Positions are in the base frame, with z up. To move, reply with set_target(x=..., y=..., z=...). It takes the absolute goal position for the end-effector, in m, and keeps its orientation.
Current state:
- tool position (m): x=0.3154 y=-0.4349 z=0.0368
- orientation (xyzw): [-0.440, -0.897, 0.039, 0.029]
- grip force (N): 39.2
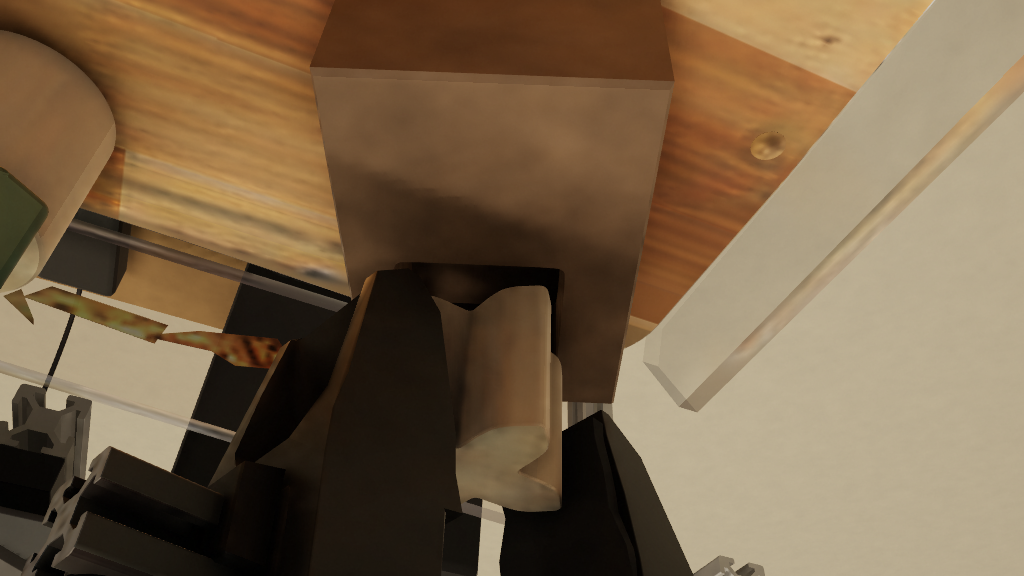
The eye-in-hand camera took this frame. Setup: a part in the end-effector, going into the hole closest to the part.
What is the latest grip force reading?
39.2 N

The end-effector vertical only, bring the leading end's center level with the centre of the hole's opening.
set_target(x=0.3154, y=-0.4349, z=0.0346)
